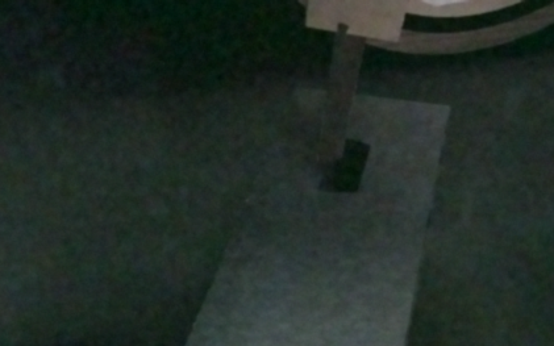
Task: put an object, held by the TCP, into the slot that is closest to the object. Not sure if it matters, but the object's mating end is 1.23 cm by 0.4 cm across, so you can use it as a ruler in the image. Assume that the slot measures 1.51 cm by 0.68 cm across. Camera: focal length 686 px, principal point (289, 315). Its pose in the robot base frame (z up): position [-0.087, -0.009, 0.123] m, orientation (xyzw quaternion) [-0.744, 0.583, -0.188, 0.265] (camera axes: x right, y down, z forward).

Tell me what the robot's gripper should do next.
Swing the object's top 5.4° left and 16.2° away from the camera, pivoting on its bottom. Twist it 4.8° clockwise, as seen from its top. Move the object 0.0025 m right. Then slide it straight in.
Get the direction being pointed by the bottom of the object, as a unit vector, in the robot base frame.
[0.26, 0.14, -0.96]
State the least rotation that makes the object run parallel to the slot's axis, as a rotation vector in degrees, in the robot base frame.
[-8, 15, 0]
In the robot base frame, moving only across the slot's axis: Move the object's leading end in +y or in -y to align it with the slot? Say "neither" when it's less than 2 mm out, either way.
-y
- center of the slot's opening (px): (345, 165)
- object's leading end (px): (331, 144)
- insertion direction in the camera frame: [0.03, 0.61, 0.79]
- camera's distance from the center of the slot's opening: 12.5 cm
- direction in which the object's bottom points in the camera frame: [-0.05, 0.36, 0.93]
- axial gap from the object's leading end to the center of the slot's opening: 0.0041 m
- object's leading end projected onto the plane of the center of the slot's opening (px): (331, 163)
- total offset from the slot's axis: 0.0026 m
